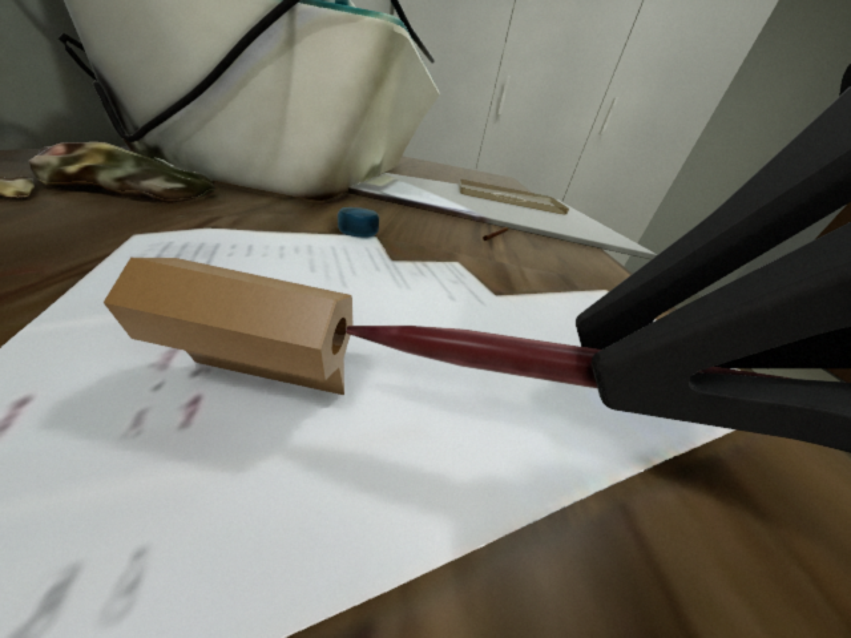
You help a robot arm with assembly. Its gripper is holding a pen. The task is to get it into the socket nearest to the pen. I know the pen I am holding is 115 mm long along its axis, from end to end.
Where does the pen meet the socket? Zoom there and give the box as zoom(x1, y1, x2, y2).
zoom(270, 240, 440, 410)
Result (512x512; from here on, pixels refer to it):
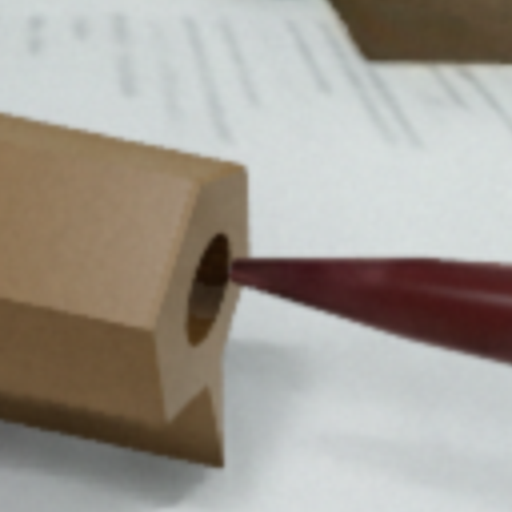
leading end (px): (227, 269)
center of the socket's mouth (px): (209, 289)
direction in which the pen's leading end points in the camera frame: [-0.99, -0.15, 0.08]
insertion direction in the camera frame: [-0.98, -0.21, 0.02]
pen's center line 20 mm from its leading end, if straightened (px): (458, 319)
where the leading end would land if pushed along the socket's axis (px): (199, 263)
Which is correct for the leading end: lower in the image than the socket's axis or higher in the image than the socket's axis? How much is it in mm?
higher, 2.0 mm
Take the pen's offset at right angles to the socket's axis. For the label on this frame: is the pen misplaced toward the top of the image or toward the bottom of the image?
Top
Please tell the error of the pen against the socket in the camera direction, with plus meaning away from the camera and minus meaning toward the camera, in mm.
-4.6 mm
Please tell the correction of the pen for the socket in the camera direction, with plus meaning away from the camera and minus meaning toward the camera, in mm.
+4.6 mm
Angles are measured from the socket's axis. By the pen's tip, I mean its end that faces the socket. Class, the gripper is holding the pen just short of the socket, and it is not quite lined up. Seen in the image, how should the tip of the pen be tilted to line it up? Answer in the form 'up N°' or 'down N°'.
up 3°
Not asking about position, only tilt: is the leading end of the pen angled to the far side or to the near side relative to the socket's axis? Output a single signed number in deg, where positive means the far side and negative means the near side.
4
